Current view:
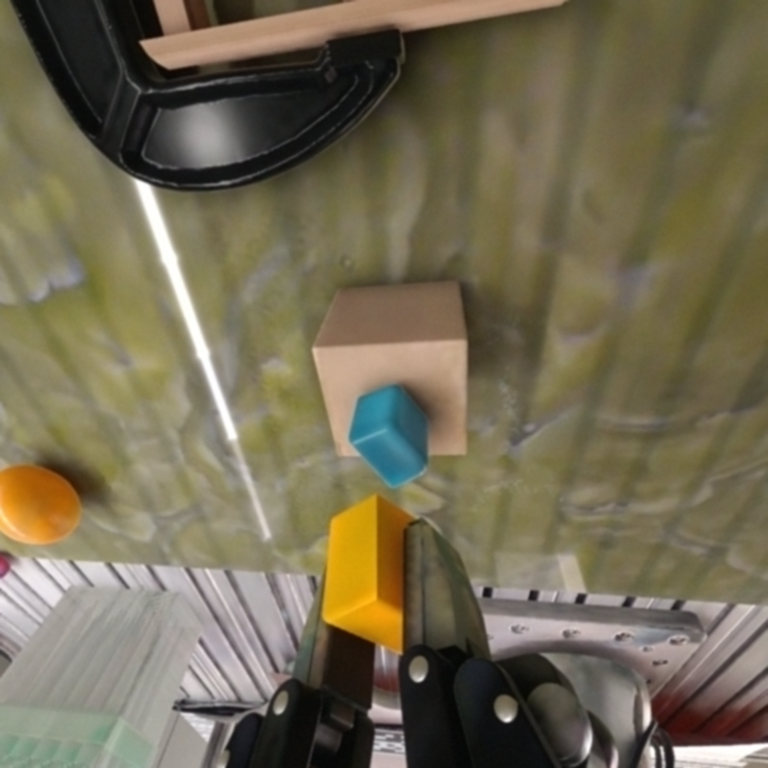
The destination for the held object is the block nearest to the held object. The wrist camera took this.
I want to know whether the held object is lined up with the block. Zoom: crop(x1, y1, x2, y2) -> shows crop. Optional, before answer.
crop(220, 370, 520, 670)
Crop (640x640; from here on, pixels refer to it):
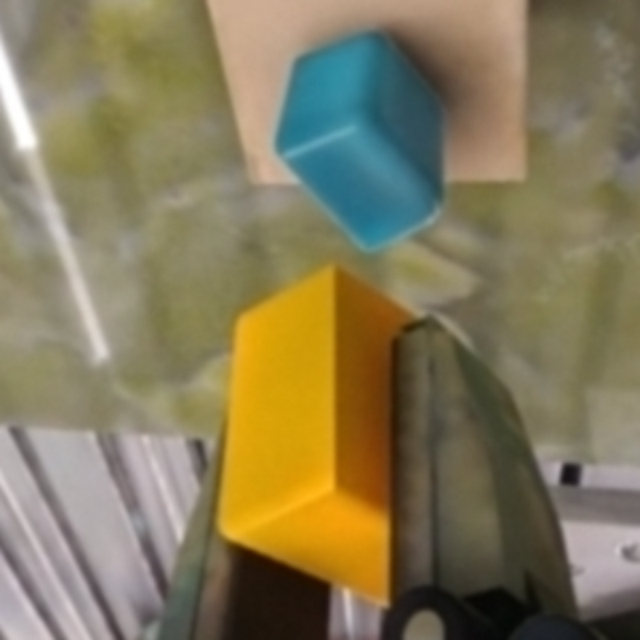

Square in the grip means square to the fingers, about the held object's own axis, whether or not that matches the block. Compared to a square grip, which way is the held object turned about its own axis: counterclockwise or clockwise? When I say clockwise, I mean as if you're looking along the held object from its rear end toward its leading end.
Counterclockwise

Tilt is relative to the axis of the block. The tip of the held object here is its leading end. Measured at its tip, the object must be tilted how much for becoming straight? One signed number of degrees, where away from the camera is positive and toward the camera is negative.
+2.4°

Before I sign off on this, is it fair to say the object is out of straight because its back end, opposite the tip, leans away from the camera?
Yes

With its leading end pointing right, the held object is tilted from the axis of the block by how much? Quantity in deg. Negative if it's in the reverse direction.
-6.3

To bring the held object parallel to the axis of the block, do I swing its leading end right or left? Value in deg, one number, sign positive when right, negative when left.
6.3
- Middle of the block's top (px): (365, 192)
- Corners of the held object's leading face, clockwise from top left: (235, 311), (332, 254), (478, 350), (383, 396)
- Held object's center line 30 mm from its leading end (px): (366, 547)
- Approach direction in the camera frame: [0.09, -0.58, 0.81]
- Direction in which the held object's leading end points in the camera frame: [-0.02, -0.62, 0.78]
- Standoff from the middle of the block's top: 27.6 mm
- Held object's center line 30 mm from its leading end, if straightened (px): (340, 541)
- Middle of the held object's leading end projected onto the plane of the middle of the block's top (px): (372, 196)
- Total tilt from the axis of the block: 6.8°
